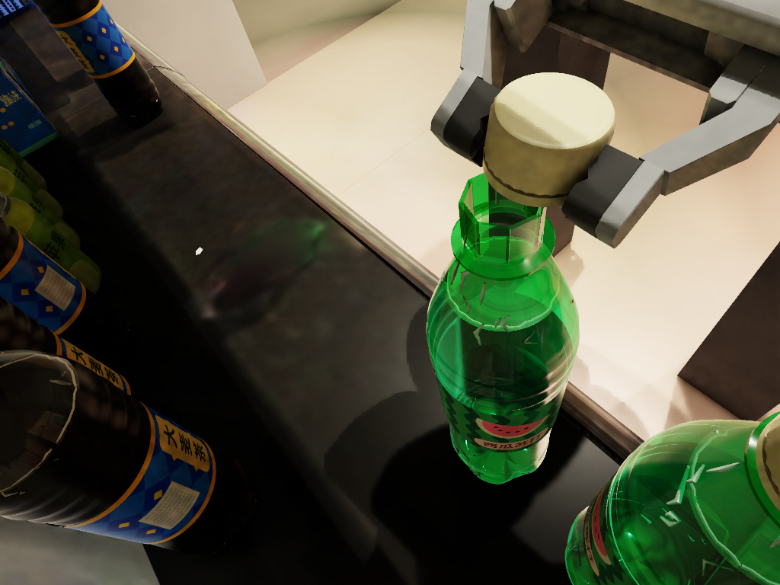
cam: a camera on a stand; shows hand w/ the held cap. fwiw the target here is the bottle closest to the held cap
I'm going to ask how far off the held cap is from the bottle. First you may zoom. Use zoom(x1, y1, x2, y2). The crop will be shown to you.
zoom(420, 40, 680, 300)
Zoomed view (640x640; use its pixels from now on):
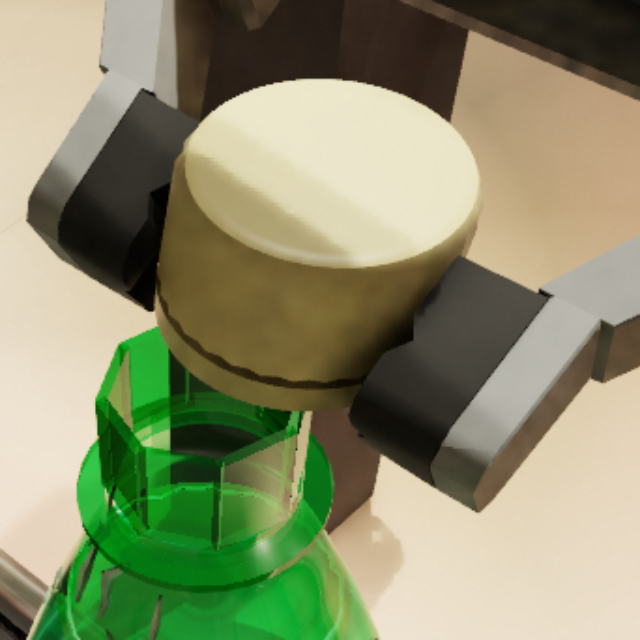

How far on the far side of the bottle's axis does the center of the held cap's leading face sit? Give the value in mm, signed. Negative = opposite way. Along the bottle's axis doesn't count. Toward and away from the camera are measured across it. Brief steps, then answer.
Leading end at x=291, y=307, bottle at x=205, y=386
Gap along the axis ≈ 7.4 mm
Pushed straight on, it lands at x=287, y=356
Its miss has a component of 30.3 px further from the camera
Scale that way ≈ 6.19 px/mm
Offset = 30.3 / 6.19 = 4.9 mm
Answer: 4.9

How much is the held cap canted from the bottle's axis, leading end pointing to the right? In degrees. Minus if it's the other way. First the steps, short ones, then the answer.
Leading end at x=291, y=307
10 mm back along its center line: x=311, y=236
If it were straight, that would be at x=299, y=234
The difference has a component of 12.1 px to the right
At about 9.98 px/mm, that's 12.1 / 9.98 = 1.2 mm
Its upper end leans asin(1.2 / 10) = 7° that way, so its leading end points to the left
Answer: -7

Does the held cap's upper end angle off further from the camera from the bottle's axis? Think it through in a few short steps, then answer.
Leading end at x=291, y=307
10 mm back along its center line: x=311, y=236
If it were straight, that would be at x=299, y=234
The difference has a component of 2.0 px nearer to the camera
At about 6.33 px/mm, that's 2.0 / 6.33 = 0.3 mm
Its upper end leans asin(0.3 / 10) = 2° that way, so its leading end points further from the camera
Answer: No

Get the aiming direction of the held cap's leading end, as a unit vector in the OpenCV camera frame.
[0.07, 0.51, 0.86]
